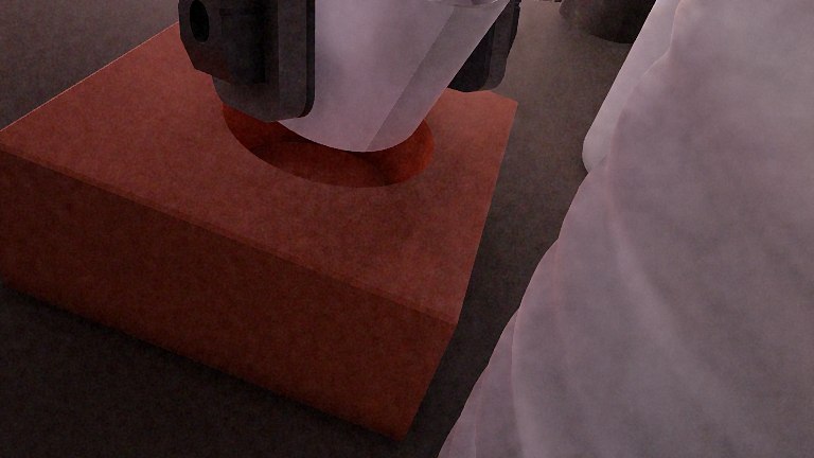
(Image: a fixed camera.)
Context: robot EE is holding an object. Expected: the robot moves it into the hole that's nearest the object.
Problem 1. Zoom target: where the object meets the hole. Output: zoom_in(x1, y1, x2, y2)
zoom_in(200, 0, 600, 400)
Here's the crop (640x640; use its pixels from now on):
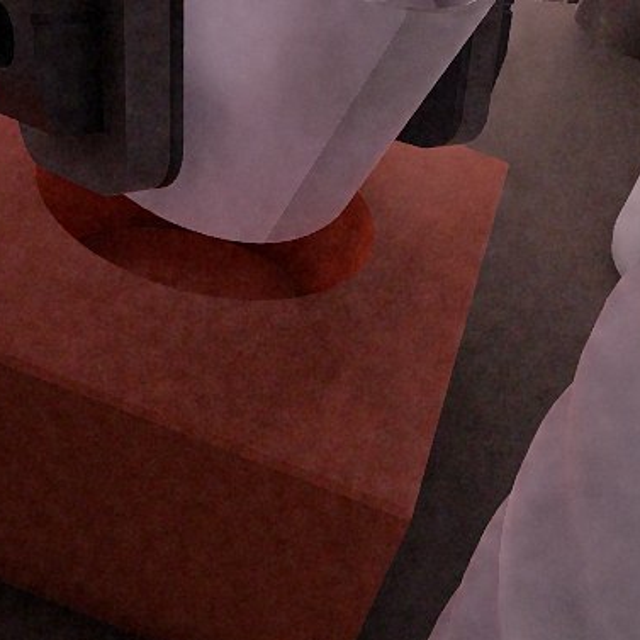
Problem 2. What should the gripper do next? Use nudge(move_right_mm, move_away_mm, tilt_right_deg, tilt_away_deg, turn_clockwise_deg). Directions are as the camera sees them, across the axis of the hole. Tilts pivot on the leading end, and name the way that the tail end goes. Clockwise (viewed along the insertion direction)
nudge(1.9, -3.2, -10, 9, 0)
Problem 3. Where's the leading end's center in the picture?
[210, 130]
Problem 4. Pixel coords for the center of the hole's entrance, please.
[211, 194]
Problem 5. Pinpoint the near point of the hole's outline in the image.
[191, 292]
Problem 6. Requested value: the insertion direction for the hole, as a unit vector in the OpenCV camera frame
[-0.26, 0.75, 0.61]
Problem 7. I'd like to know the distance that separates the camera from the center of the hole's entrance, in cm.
14.2 cm
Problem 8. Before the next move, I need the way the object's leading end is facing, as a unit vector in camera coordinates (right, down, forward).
[-0.41, 0.60, 0.69]
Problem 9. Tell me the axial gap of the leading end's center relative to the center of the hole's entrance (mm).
7
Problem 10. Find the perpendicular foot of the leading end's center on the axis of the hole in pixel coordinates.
[222, 145]
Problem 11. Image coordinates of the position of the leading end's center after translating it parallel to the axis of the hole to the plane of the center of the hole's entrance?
[200, 178]
